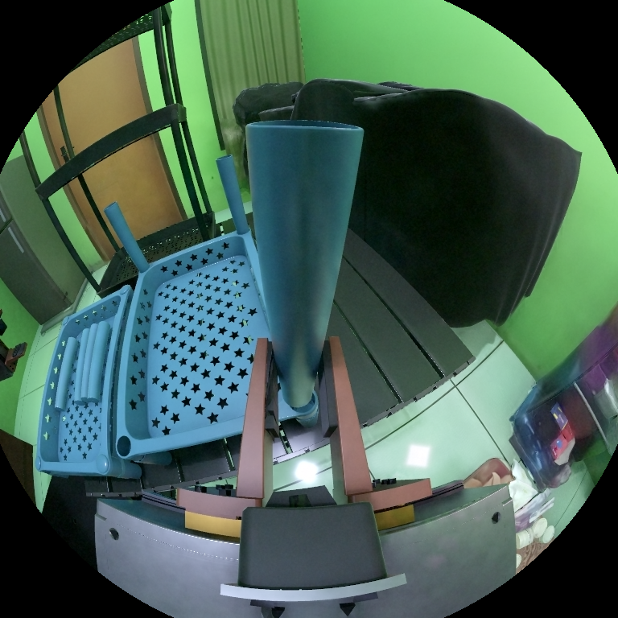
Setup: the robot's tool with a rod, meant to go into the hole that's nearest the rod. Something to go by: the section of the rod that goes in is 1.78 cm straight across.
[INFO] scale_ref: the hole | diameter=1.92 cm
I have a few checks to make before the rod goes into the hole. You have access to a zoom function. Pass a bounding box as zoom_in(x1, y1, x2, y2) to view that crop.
zoom_in(230, 340, 350, 460)
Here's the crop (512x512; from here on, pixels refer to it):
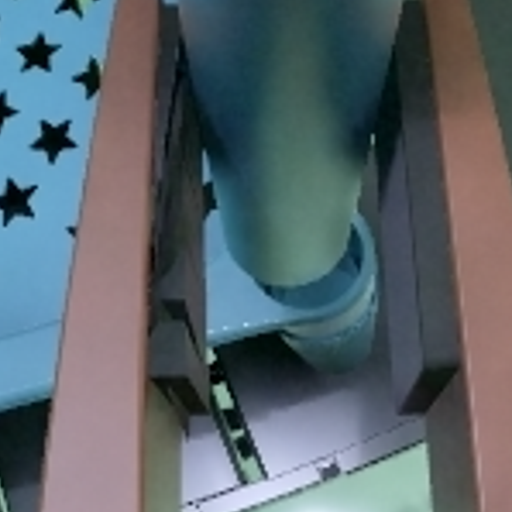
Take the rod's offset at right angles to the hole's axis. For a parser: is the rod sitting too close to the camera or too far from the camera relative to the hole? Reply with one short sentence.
It is too close to the camera.
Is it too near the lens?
Yes
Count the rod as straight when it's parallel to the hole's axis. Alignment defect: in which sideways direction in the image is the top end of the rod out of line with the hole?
Right
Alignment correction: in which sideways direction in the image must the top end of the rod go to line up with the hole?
Left
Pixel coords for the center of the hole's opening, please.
(305, 253)
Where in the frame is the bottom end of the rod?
(286, 230)
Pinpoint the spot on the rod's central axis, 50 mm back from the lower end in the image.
(288, 57)
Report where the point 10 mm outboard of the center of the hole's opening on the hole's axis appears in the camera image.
(298, 234)
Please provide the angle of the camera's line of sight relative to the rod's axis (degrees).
20 degrees
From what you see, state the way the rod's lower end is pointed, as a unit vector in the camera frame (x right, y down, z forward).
[-0.05, 0.65, 0.76]
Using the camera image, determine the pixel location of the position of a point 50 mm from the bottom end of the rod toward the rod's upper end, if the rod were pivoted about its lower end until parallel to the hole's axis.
(224, 62)
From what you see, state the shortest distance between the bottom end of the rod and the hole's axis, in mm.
5.8 mm
